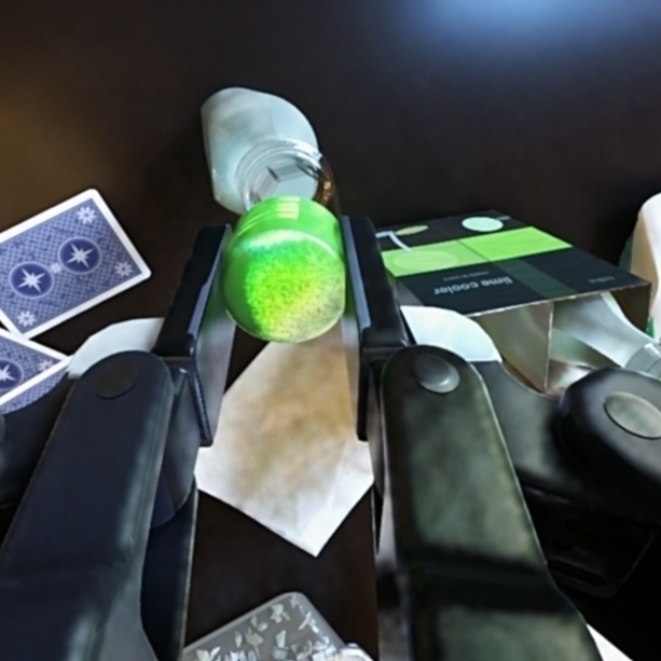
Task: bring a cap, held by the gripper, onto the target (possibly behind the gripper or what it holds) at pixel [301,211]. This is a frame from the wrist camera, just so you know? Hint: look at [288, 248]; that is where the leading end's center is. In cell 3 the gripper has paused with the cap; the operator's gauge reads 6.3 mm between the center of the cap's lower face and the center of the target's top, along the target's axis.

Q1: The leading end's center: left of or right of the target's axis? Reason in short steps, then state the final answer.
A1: Leading end at [288, 248], target at [301, 211]
Gap along the axis ≈ 6.3 mm
Pushed straight on, it lands at [282, 239]
Its miss has a component of 18.1 px left
Scale that way ≈ 4.1 px/mm
Offset = 18.1 / 4.1 = 4.4 mm
Answer: left
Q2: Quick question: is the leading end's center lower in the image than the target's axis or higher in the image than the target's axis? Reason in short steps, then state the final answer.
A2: Leading end at [288, 248], target at [301, 211]
Gap along the axis ≈ 6.3 mm
Pushed straight on, it lands at [282, 239]
Its miss has a component of 26.3 px down in the image
Scale that way ≈ 3.95 px/mm
Offset = 26.3 / 3.95 = 6.7 mm
Answer: lower
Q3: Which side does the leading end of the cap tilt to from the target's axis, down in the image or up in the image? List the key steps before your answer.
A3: Leading end at [288, 248]
10 mm back along its center line: [285, 271]
If it were straight, that would be at [298, 267]
The difference has a component of 3.1 px down in the image
At about 4.47 px/mm, that's 3.1 / 4.47 = 0.7 mm
Its back end leans asin(0.7 / 10) = 4° that way, so its leading end points up in the image
Answer: up
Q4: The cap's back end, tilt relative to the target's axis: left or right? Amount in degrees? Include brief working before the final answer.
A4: Leading end at [288, 248]
10 mm back along its center line: [285, 271]
If it were straight, that would be at [298, 267]
The difference has a component of 12.2 px left
At about 4.81 px/mm, that's 12.2 / 4.81 = 2.5 mm
Its back end leans asin(2.5 / 10) = 14° that way, so its leading end points right
Answer: left, 14°
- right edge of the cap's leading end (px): [345, 250]
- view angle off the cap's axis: 27°
